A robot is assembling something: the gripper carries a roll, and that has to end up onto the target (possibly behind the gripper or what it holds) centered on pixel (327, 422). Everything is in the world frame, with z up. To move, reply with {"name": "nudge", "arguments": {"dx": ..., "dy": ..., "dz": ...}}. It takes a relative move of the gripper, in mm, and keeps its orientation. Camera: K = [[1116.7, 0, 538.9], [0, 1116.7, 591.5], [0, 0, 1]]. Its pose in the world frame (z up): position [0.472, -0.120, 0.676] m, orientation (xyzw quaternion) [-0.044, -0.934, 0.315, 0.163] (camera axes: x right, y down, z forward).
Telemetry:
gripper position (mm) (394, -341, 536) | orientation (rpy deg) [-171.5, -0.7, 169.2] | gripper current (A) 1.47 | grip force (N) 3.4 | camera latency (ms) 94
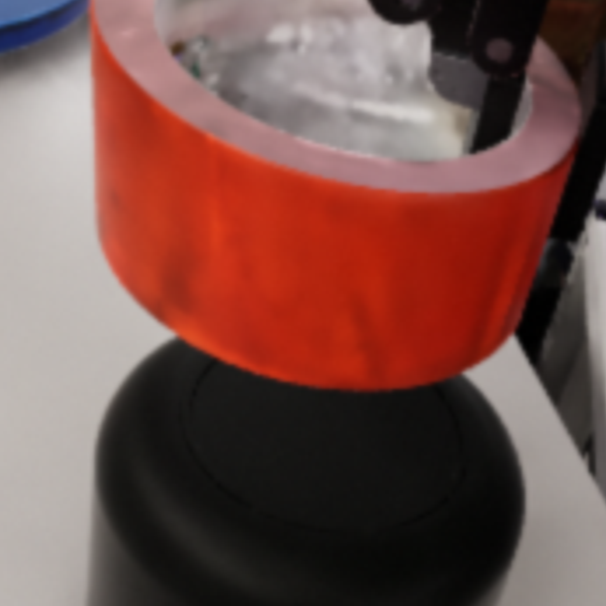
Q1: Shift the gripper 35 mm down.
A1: {"name": "nudge", "arguments": {"dx": 0, "dy": 0, "dz": -35}}
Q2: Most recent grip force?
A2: 3.4 N
